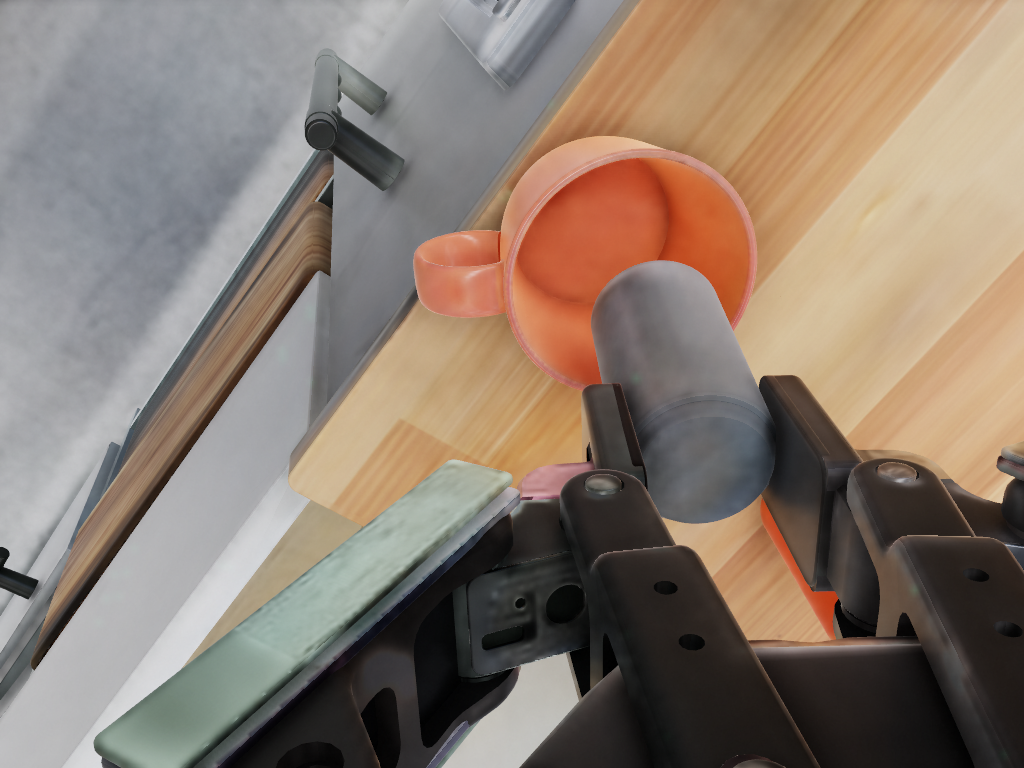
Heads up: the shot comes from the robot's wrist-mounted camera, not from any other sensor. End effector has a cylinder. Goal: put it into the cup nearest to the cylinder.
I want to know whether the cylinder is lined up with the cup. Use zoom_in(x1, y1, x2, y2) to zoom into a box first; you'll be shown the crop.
zoom_in(340, 10, 900, 570)
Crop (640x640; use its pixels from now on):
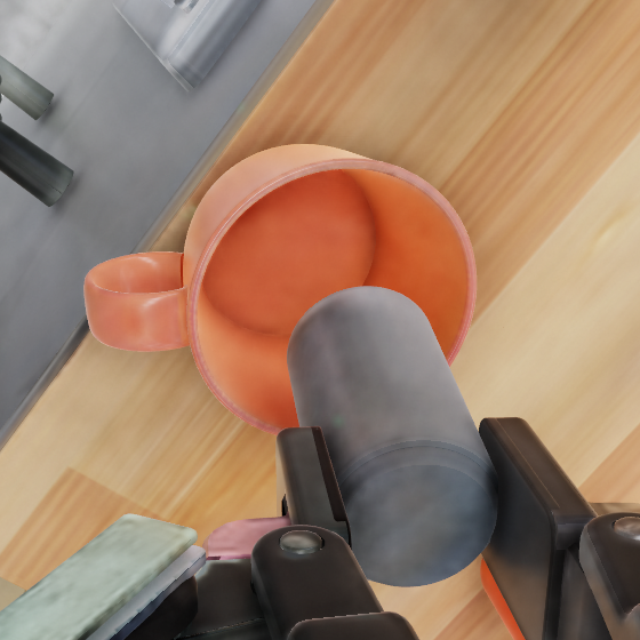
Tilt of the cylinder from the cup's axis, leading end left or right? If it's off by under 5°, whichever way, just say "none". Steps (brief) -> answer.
Leading end at [359, 351]
50 mm back along its center line: [409, 508]
If it were straight, that would be at [460, 481]
The difference has a component of 46.0 px left
At about 6.33 px/mm, that's 46.0 / 6.33 = 7.3 mm
Its back end leans asin(7.3 / 50) = 8° that way, so its leading end points right
Final answer: Right
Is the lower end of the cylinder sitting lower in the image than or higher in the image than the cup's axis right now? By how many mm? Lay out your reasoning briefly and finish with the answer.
Leading end at [359, 351], cup at [335, 309]
Gap along the axis ≈ 7.4 mm
Pushed straight in, it lands at [348, 337]
Its miss has a component of 29.1 px down in the image
Scale that way ≈ 4.77 px/mm
Offset = 29.1 / 4.77 = 6.1 mm
Final answer: Lower, 6.1 mm
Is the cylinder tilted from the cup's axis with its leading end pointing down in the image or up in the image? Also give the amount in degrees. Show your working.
Leading end at [359, 351]
50 mm back along its center line: [409, 508]
If it were straight, that would be at [460, 481]
The difference has a component of 25.3 px down in the image
At about 5.73 px/mm, that's 25.3 / 5.73 = 4.4 mm
Its back end leans asin(4.4 / 50) = 5° that way, so its leading end points up in the image
Final answer: Up, 5°
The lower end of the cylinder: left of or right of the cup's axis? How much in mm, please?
Right, 3.0 mm
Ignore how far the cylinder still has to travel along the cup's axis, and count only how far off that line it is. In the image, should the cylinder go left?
Yes
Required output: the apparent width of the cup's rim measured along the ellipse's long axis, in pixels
284 px
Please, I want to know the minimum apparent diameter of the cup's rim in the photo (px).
249 px
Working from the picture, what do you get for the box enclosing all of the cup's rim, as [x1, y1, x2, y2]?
[198, 171, 467, 432]
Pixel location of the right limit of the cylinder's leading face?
[432, 352]
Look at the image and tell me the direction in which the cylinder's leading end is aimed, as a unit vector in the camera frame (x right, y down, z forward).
[-0.02, -0.53, 0.84]
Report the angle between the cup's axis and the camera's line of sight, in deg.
27°
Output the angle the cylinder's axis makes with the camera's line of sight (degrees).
30°
